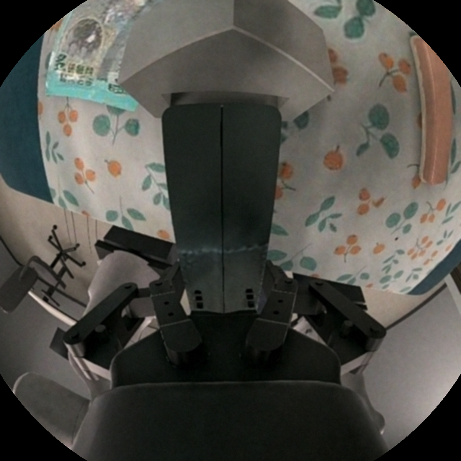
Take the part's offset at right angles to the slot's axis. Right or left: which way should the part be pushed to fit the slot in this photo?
It should be pushed to the right.
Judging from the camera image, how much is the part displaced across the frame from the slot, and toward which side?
1.9 mm toward the left
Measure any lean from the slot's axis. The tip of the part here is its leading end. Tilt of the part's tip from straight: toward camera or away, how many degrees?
Toward, 16°
